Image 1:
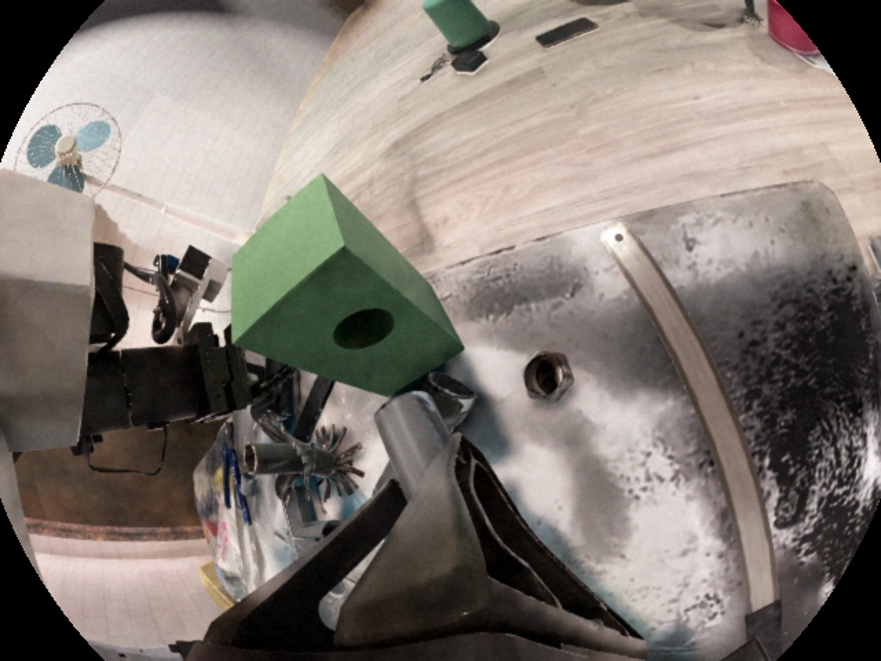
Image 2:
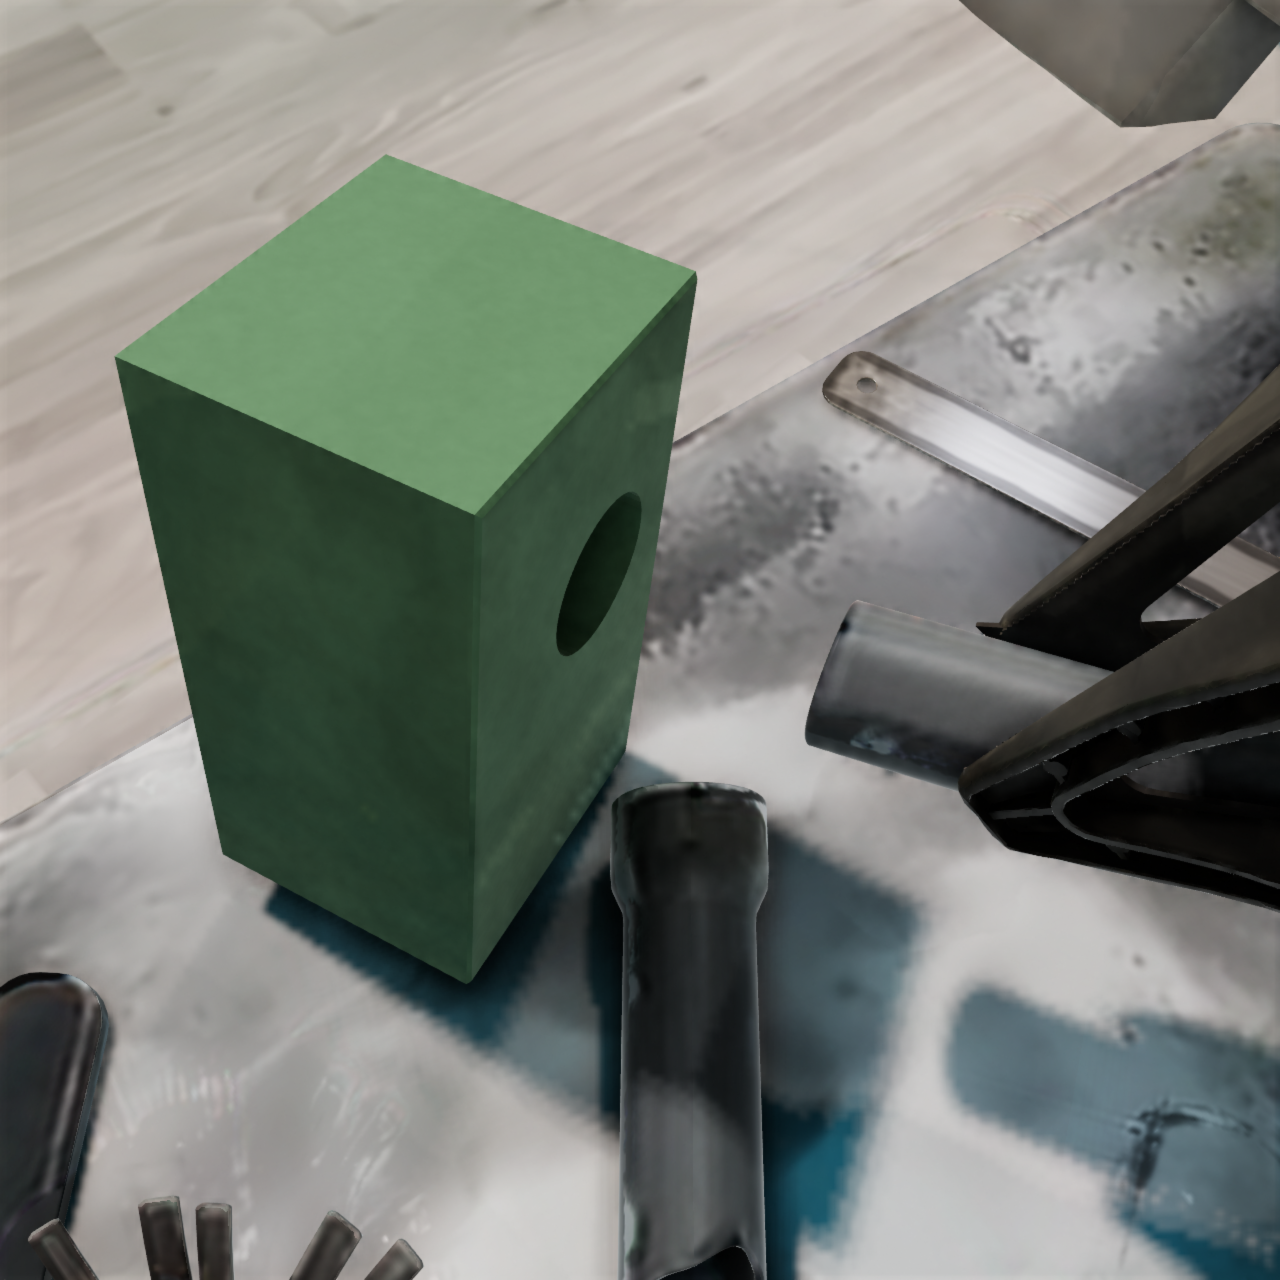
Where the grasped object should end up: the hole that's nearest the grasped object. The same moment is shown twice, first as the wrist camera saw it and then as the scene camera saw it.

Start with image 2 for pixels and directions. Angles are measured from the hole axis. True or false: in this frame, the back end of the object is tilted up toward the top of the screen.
True
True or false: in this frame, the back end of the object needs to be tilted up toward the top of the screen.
False
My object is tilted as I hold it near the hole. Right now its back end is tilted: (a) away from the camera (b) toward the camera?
b
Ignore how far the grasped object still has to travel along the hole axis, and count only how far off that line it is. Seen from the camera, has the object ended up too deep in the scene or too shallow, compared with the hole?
Too deep
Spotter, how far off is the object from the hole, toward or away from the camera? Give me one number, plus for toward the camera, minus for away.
-3.1 mm
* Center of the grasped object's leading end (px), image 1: (402, 407)
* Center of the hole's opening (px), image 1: (364, 330)
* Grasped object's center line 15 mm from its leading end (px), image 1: (418, 443)
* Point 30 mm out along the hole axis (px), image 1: (388, 394)
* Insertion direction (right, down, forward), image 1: [-0.40, -0.78, 0.48]
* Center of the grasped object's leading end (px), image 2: (828, 671)
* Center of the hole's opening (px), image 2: (600, 574)
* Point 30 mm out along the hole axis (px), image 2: (785, 656)
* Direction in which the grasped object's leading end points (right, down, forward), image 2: [-0.92, -0.28, 0.27]
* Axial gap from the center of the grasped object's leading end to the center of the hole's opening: 36.1 mm
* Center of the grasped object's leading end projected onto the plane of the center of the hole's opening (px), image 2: (607, 573)
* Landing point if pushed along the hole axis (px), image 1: (371, 328)
